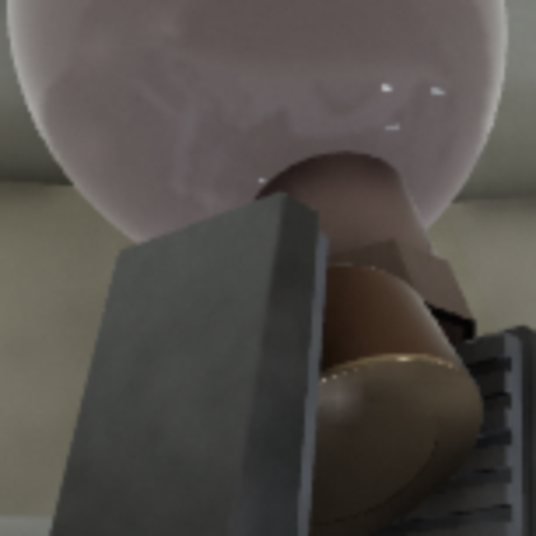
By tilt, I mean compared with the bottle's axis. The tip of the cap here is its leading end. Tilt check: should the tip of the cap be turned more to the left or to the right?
right
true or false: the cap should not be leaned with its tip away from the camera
true
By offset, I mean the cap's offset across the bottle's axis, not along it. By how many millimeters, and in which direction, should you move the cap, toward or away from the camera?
11.4 mm away from the camera
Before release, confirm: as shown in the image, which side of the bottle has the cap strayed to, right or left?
Left
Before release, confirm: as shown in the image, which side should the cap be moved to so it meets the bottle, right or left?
Right
